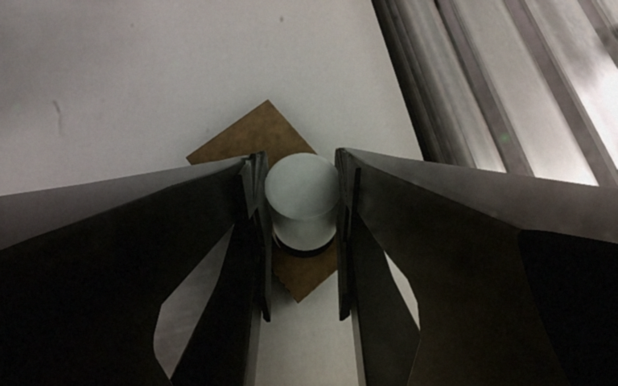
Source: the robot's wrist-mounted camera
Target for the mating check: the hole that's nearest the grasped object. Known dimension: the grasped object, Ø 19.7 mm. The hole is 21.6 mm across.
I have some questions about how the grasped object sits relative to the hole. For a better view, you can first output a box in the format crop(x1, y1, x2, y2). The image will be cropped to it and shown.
crop(240, 150, 370, 280)
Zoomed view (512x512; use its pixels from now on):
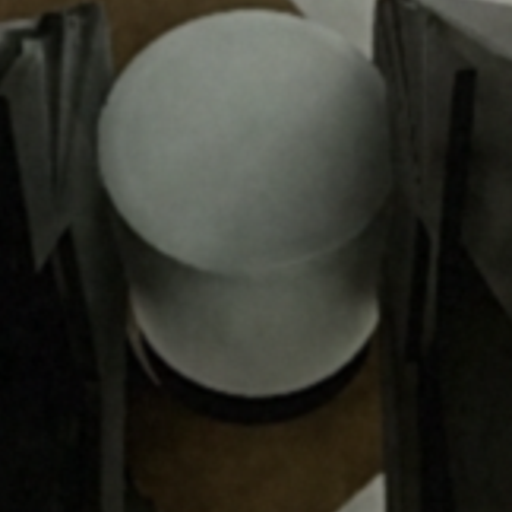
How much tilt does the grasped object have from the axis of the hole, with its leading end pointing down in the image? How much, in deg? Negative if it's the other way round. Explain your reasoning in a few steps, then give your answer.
Leading end at [257, 271]
20 mm back along its center line: [250, 141]
If it were straight, that would be at [253, 210]
The difference has a component of 71.3 px up in the image
At about 15.88 px/mm, that's 71.3 / 15.88 = 4.5 mm
Its upper end leans asin(4.5 / 20) = 13° that way, so its leading end points down in the image
So: 13
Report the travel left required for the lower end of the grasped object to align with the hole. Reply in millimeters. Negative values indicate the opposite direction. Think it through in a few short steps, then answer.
Leading end at [257, 271], hole at [253, 290]
Gap along the axis ≈ 6.9 mm
Pushed straight in, it lands at [259, 287]
Its miss has a component of 5.9 px right
Scale that way ≈ 12.17 px/mm
Offset = 5.9 / 12.17 = 0.5 mm
So: 0.5
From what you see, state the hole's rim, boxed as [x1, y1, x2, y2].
[121, 162, 384, 425]
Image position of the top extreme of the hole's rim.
[253, 162]
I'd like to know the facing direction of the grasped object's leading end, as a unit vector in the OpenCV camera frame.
[0.01, 0.47, 0.88]
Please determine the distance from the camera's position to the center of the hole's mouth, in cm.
9.9 cm
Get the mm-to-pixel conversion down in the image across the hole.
12.1
